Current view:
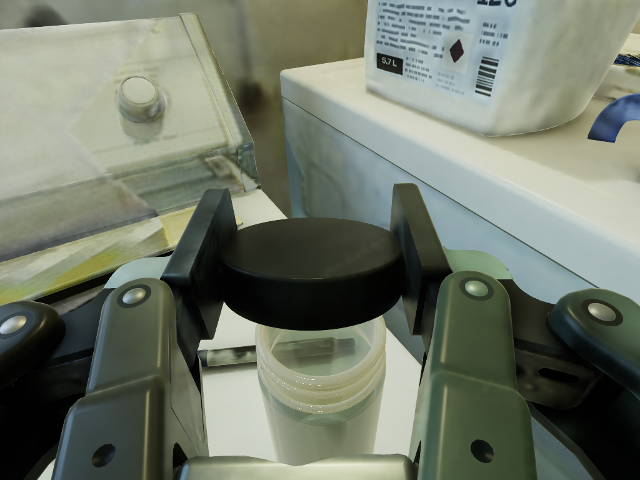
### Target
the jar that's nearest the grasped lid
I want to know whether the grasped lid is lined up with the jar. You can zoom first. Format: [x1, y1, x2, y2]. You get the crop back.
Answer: [150, 170, 460, 480]
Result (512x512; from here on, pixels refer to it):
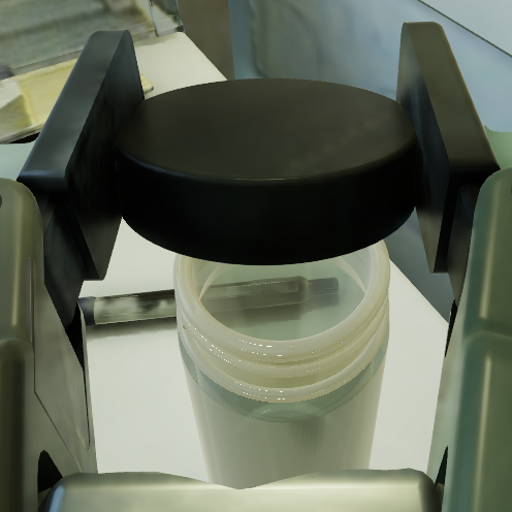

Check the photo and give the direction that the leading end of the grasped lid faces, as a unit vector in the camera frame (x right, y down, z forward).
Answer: [0.01, 0.94, 0.33]

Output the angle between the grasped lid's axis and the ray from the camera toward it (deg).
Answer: 64°

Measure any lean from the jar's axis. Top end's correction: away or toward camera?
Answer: toward

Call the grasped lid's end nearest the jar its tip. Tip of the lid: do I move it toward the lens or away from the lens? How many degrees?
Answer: Away from the lens, 18°

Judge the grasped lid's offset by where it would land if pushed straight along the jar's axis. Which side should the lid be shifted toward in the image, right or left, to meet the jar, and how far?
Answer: Right, 2.0 mm

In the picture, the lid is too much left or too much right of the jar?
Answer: Too much left

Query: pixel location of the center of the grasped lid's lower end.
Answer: (267, 186)

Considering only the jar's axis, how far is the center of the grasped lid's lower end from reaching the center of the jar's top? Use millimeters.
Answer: 22.1 mm

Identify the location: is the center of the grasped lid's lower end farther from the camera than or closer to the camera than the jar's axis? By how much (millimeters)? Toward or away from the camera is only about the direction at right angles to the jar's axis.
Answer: Closer, 2.6 mm

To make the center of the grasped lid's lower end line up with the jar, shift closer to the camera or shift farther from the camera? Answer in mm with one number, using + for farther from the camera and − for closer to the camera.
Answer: 2.6

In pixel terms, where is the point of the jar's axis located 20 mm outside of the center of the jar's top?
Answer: (278, 184)

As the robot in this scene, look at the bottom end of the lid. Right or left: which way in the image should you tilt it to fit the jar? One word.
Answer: right

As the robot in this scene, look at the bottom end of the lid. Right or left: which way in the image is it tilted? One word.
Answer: left

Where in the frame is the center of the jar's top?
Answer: (281, 255)
